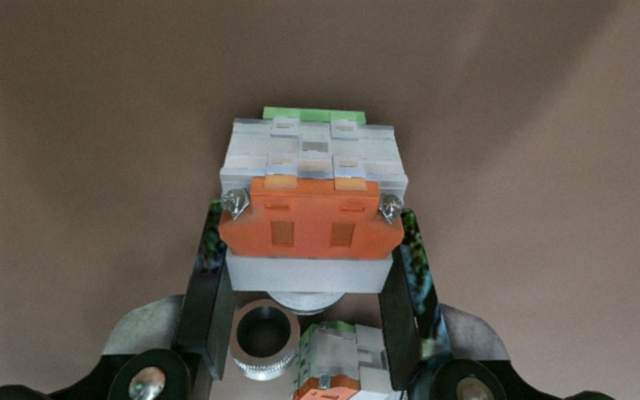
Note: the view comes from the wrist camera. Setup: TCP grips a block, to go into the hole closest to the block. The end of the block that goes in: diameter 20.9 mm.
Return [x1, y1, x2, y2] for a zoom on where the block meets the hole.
[150, 50, 500, 400]
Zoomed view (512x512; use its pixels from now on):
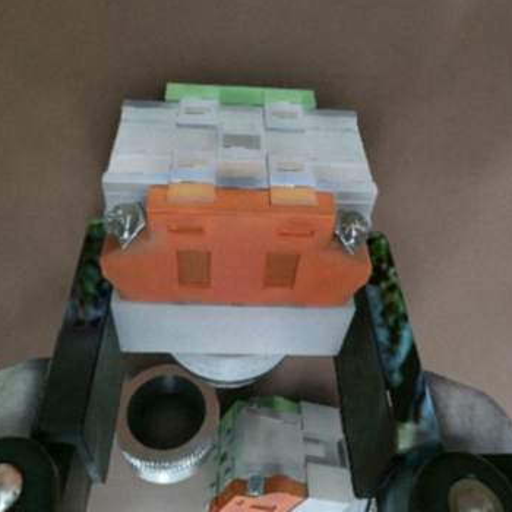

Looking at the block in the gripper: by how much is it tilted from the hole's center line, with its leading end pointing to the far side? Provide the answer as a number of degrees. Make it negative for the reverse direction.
4

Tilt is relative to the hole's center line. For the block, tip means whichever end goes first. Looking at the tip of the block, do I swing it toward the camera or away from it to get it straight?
Toward

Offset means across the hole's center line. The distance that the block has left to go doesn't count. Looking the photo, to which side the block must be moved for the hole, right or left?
Left

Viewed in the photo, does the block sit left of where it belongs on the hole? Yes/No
No

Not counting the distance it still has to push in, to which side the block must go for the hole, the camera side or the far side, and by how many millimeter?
To the far side, 4.2 mm.
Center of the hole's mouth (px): [166, 410]
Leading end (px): [227, 343]
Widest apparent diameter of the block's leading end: 97 px
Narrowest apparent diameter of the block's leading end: 86 px
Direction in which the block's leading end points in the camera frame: [-0.07, 0.69, 0.72]
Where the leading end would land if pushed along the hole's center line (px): [221, 422]
